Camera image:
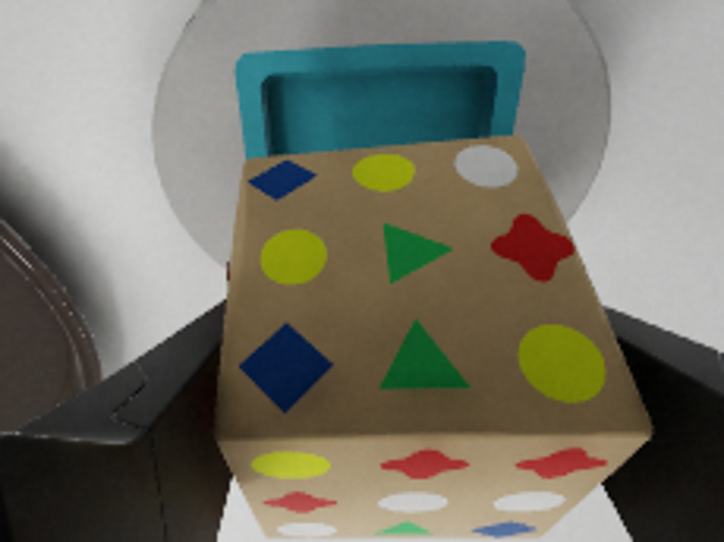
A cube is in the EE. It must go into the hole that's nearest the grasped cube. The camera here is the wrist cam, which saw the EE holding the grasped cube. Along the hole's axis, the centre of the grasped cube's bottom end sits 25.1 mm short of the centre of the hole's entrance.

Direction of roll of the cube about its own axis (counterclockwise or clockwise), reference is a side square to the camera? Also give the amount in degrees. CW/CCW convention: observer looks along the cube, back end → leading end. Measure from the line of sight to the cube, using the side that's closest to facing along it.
3° clockwise
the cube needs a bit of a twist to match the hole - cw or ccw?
cw
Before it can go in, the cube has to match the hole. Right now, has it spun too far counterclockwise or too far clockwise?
counterclockwise
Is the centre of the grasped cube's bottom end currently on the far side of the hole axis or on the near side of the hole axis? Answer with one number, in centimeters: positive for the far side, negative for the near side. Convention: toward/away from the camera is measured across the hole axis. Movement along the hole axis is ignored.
0.1
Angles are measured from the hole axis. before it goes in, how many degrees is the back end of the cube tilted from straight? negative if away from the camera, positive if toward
-8°
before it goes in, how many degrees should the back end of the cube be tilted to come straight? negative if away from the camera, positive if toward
+8°
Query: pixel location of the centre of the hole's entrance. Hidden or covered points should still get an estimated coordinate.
[376, 169]
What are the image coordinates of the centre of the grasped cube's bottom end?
[383, 232]
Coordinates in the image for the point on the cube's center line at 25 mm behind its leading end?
[394, 327]
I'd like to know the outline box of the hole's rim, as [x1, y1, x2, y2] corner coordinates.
[254, 60, 501, 251]
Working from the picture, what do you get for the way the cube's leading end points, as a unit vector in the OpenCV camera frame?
[0.01, -0.71, 0.70]
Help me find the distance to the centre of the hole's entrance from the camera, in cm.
14.5 cm
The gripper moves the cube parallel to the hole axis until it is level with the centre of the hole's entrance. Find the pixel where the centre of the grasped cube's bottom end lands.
[375, 171]
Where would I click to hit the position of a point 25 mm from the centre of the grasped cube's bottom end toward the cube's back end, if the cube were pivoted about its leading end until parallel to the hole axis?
[394, 316]
